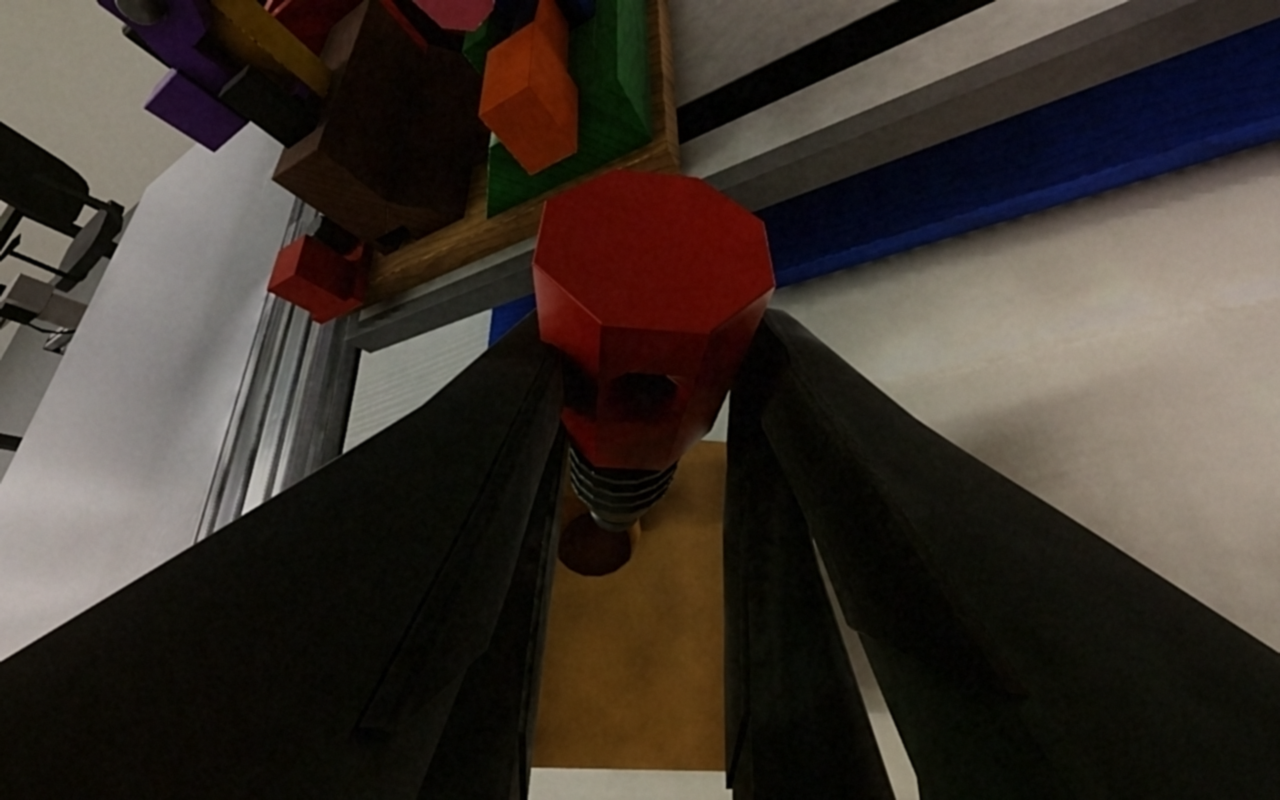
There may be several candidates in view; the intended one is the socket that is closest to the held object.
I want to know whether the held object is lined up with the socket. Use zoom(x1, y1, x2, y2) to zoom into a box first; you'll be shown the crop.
zoom(420, 250, 770, 600)
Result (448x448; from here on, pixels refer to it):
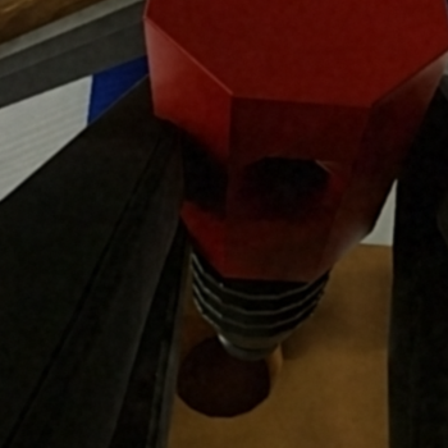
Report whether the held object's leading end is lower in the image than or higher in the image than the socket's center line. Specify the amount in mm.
Higher, 5 mm
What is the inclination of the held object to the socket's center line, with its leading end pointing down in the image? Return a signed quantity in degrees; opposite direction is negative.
8
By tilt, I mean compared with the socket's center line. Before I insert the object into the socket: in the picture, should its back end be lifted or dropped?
Dropped
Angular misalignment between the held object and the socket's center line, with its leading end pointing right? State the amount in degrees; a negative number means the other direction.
-1
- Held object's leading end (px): [250, 330]
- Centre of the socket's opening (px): [224, 356]
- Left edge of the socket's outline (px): [165, 355]
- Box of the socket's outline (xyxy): [166, 299, 281, 417]
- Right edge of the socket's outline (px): [282, 357]
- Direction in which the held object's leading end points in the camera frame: [-0.10, 0.54, 0.83]
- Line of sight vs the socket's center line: 10°
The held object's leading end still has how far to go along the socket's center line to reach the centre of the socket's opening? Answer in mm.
Can't tell exactly when looking along the axis: about 0 to 9 mm. A look from the side would settle it.
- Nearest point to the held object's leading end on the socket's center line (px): [224, 354]
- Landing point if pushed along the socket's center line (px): [249, 331]
